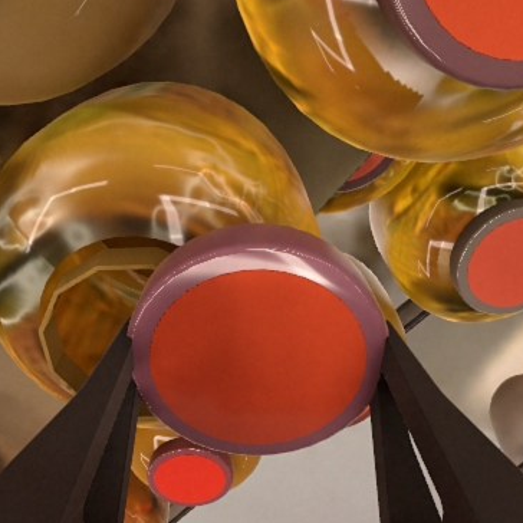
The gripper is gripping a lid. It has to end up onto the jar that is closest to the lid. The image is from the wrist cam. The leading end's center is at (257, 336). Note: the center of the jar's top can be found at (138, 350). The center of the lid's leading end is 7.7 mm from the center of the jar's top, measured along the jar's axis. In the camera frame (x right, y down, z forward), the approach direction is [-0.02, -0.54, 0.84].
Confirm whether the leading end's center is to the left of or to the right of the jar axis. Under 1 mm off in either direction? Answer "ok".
right
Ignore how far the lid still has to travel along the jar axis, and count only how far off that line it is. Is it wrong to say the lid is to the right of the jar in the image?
No
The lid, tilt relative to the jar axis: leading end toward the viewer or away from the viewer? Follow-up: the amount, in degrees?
away, 0.8°
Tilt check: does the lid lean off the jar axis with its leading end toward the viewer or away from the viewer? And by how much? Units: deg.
away, 0.8°
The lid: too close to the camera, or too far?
Too close
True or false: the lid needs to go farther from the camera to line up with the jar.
True
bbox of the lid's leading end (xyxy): [135, 223, 378, 425]
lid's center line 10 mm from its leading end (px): (257, 356)
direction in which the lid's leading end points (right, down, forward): [-0.02, -0.53, 0.85]
